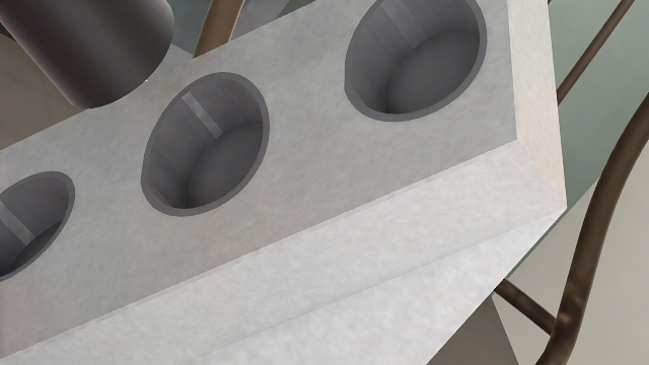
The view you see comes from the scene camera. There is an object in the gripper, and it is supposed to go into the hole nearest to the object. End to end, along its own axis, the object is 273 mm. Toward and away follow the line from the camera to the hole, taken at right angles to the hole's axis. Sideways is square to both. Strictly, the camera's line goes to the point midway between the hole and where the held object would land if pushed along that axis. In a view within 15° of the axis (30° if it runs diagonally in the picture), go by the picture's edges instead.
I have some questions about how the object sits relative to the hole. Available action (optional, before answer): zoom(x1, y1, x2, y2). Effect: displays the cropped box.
zoom(30, 0, 340, 310)
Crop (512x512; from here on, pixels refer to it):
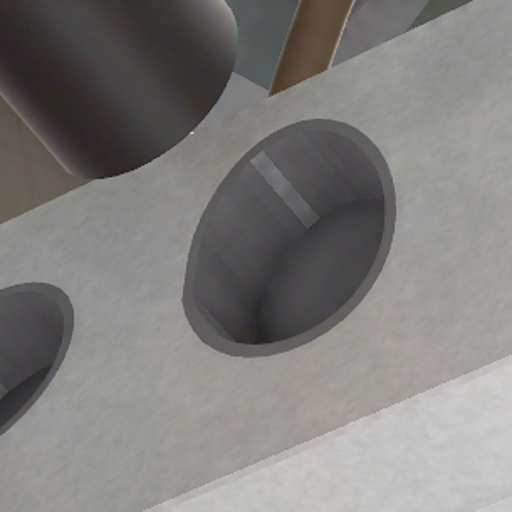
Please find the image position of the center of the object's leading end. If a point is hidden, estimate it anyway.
[153, 87]
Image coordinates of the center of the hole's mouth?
[289, 232]
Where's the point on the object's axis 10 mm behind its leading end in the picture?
[108, 33]
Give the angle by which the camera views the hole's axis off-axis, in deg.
59°
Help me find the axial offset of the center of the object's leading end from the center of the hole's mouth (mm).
26 mm
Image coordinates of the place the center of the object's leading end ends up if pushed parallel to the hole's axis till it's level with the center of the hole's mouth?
[258, 209]
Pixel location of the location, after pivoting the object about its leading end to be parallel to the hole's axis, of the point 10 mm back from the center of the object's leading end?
[110, 37]
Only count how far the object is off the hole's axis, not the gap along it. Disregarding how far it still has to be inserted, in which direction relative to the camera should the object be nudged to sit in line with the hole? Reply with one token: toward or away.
toward
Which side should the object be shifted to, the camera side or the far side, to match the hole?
The camera side, 10 mm.
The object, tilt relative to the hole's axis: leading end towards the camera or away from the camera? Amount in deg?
Towards, 7°
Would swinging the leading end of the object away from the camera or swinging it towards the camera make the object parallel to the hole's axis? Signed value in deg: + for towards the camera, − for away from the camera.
-7
